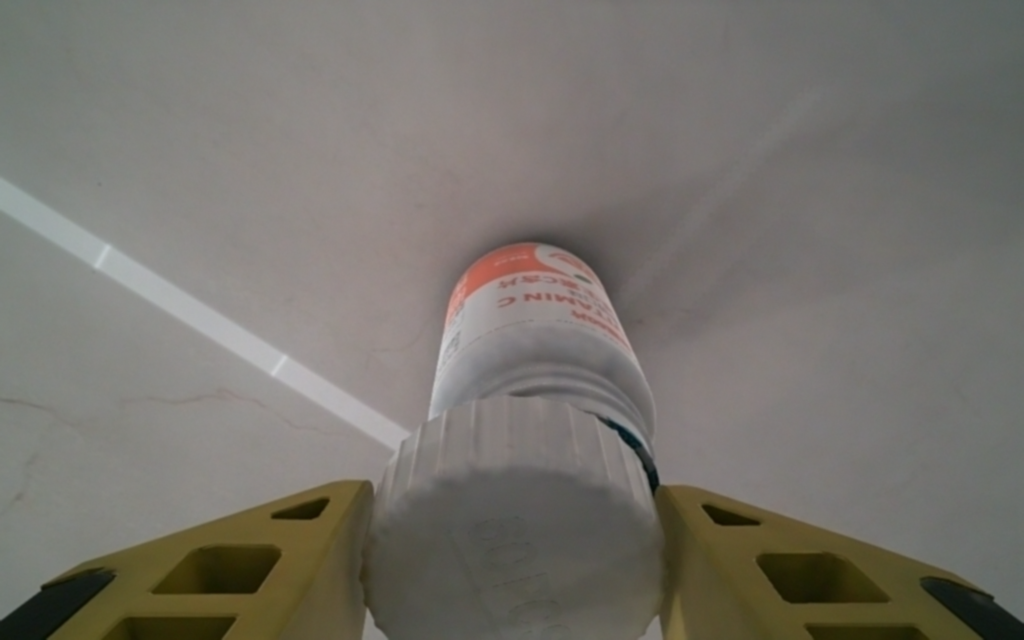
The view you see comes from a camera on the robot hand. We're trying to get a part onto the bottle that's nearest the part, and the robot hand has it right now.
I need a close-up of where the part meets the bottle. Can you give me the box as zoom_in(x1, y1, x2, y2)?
zoom_in(230, 50, 820, 640)
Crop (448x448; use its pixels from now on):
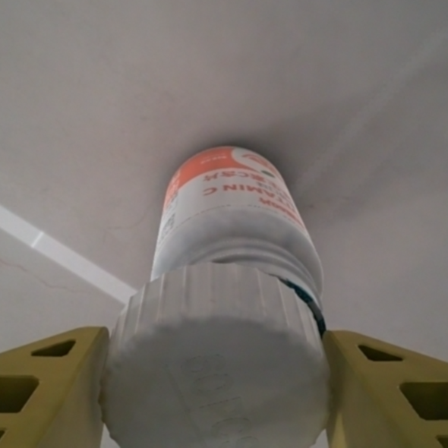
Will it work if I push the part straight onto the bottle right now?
No. Shift the part 6.1 mm to the right and 2.2 mm further from the camera. Then guide it straight on.
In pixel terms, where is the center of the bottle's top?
[244, 344]
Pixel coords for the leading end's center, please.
[215, 349]
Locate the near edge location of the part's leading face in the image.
[206, 261]
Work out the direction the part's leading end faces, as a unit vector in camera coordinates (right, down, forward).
[-0.02, -0.42, 0.91]
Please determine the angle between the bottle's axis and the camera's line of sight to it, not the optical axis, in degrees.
40 degrees
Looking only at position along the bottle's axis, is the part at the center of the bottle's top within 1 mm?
No
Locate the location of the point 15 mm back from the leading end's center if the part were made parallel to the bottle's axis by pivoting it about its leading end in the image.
[217, 407]
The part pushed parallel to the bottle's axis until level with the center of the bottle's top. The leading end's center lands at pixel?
[214, 339]
